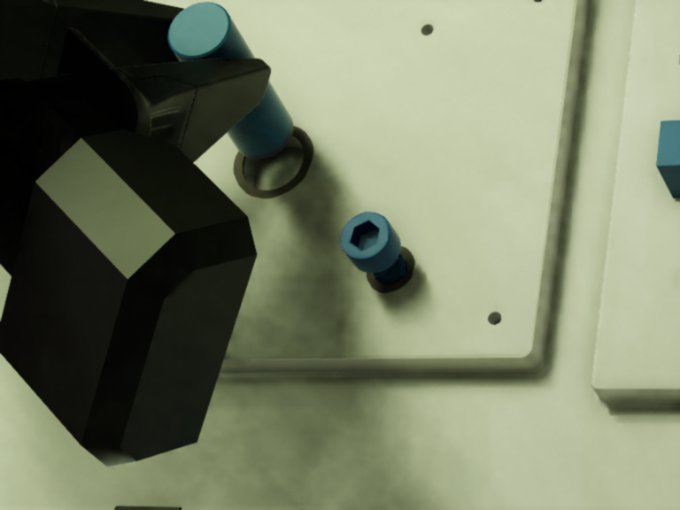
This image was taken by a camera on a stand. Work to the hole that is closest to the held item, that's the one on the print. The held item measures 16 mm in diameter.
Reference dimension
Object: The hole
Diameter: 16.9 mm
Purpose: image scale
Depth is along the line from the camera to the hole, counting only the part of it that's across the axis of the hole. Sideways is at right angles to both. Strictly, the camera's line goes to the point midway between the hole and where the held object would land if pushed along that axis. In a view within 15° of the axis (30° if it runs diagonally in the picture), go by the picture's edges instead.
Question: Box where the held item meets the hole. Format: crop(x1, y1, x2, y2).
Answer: crop(120, 0, 360, 240)
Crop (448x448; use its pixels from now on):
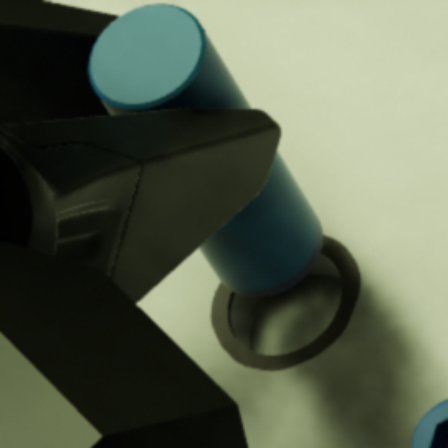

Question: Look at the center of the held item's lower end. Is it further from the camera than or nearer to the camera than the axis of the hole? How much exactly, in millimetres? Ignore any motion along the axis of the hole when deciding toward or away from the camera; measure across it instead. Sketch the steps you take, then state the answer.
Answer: Bottom at x=268, y=248, hole at x=284, y=300
Gap along the axis ≈ 7.1 mm
Pushed straight in, it lands at x=288, y=273
Its miss has a component of 19.0 px further from the camera
Scale that way ≈ 5.74 px/mm
Offset = 19.0 / 5.74 = 3.3 mm
=> 3.3 mm further

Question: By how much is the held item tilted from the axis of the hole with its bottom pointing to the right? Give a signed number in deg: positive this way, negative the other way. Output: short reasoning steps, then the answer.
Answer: Bottom at x=268, y=248
30 mm back along its center line: x=195, y=132
If it were straight, that would be at x=181, y=138
The difference has a component of 14.0 px to the right
At about 7.59 px/mm, that's 14.0 / 7.59 = 1.8 mm
Its upper end leans asin(1.8 / 30) = 3° that way, so its bottom points to the left
=> -3

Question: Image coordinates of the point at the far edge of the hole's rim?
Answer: x=253, y=261

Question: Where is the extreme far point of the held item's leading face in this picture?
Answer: x=239, y=211

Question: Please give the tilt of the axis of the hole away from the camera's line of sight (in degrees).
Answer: 37

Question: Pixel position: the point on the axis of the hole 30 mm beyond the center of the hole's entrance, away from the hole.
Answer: x=198, y=193

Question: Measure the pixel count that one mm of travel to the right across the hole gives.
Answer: 7.2

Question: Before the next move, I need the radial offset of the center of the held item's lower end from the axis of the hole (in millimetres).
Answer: 4.3
